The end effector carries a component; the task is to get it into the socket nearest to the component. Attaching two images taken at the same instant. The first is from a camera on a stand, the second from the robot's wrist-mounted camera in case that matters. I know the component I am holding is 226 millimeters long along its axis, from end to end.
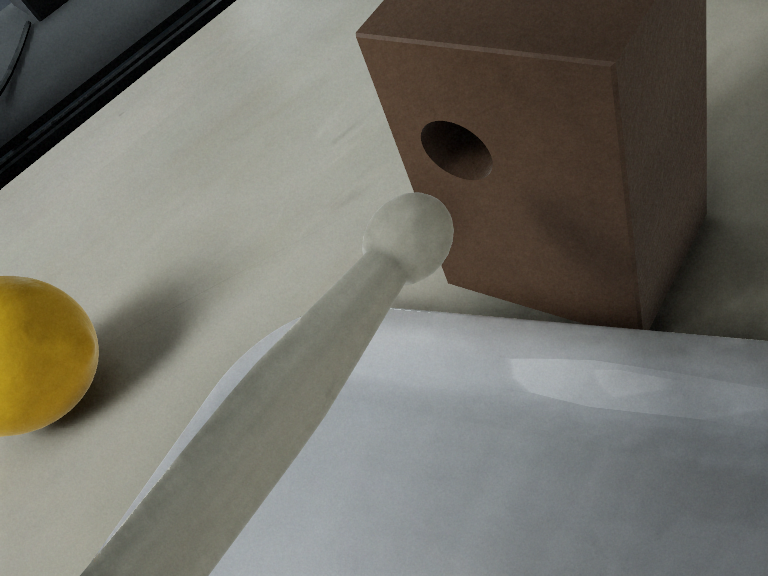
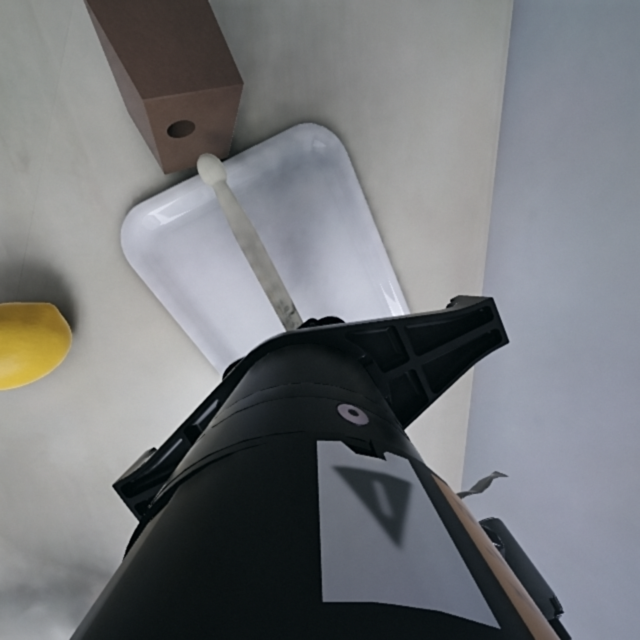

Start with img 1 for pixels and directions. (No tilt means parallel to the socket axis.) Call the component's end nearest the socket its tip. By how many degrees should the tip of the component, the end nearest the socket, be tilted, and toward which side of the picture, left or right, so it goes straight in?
2° to the left
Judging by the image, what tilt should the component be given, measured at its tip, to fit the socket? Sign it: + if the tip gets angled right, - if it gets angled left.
-2°
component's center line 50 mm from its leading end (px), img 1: (270, 415)
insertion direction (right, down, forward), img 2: [-0.41, -0.85, -0.33]
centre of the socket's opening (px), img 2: (181, 129)
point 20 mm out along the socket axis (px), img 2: (201, 167)
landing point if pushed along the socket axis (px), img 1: (473, 149)
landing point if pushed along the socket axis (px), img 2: (188, 126)
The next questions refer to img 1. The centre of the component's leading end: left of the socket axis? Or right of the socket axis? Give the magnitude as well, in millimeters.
right, 3 mm
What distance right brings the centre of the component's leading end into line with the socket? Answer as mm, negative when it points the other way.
-3
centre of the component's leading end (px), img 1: (435, 204)
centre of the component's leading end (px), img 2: (203, 155)
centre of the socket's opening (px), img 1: (456, 151)
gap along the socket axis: 15 mm
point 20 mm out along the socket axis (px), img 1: (404, 224)
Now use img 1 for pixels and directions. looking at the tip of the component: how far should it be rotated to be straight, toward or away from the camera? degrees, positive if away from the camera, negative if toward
-2°
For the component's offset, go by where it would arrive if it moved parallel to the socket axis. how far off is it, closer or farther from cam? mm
closer, 4 mm
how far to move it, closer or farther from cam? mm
farther, 4 mm
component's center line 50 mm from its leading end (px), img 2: (247, 237)
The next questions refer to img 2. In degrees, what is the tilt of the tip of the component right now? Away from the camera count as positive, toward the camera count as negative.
+3°
